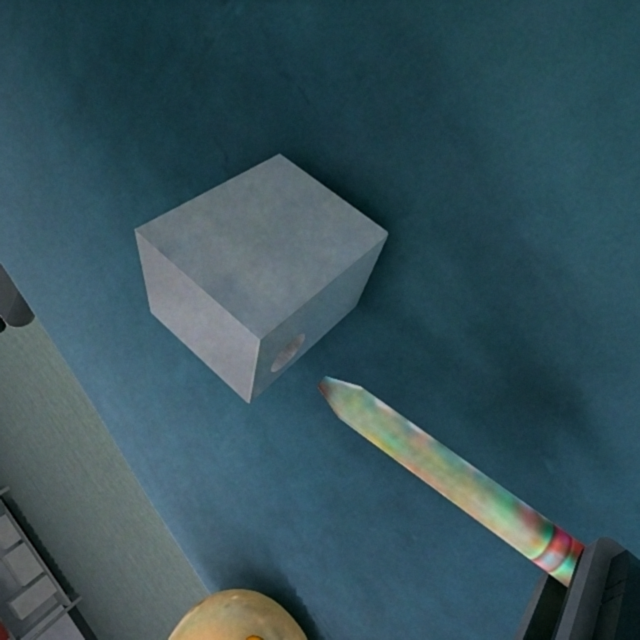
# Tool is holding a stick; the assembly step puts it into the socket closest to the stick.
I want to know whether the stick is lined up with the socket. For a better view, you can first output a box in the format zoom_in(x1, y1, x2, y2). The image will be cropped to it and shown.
zoom_in(250, 310, 470, 530)
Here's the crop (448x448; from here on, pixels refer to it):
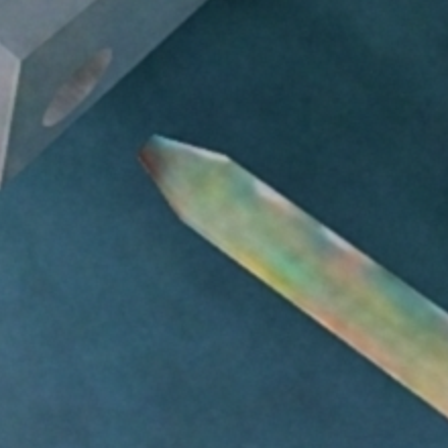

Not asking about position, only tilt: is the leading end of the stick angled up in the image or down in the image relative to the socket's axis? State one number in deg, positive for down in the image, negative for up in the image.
5

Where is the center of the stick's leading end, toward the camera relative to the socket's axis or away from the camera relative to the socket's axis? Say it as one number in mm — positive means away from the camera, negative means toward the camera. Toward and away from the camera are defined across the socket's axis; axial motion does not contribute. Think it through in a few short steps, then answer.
Leading end at x=145, y=145, socket at x=78, y=87
Gap along the axis ≈ 12.8 mm
Pushed straight in, it lands at x=83, y=91
Its miss has a component of 7.2 px away from the camera
Scale that way ≈ 1.59 px/mm
Offset = 7.2 / 1.59 = 4.5 mm
Answer: 4.5
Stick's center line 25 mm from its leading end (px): x=283, y=245
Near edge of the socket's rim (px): x=68, y=78
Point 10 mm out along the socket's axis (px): x=127, y=130
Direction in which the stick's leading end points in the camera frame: [-0.80, -0.55, 0.25]
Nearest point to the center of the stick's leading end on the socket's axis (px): x=141, y=142
